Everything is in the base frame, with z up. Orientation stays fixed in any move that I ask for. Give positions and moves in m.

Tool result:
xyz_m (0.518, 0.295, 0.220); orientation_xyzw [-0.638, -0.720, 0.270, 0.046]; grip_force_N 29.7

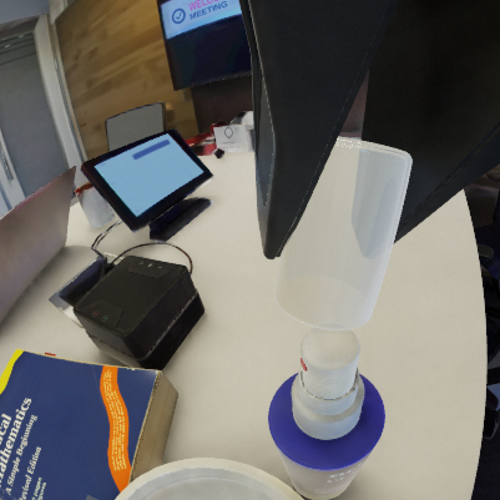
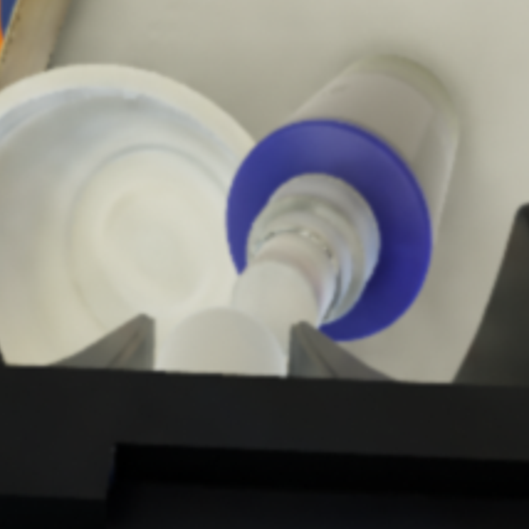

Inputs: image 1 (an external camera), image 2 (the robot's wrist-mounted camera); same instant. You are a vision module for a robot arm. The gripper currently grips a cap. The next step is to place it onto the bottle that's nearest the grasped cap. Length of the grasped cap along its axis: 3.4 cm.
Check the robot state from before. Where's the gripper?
(0.518, 0.295, 0.220)
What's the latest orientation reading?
[-0.638, -0.720, 0.270, 0.046]
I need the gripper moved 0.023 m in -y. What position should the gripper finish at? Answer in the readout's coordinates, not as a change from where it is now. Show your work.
Now at (0.518, 0.295, 0.220)
Move by (0.000, -0.023, 0.000)
x: 0.518 + 0.000 = 0.518
y: 0.295 - 0.023 = 0.272
z: 0.220 + 0.000 = 0.220
So: (0.518, 0.272, 0.220)
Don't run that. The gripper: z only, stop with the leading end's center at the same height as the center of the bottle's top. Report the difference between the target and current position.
(0.000, 0.000, -0.023)
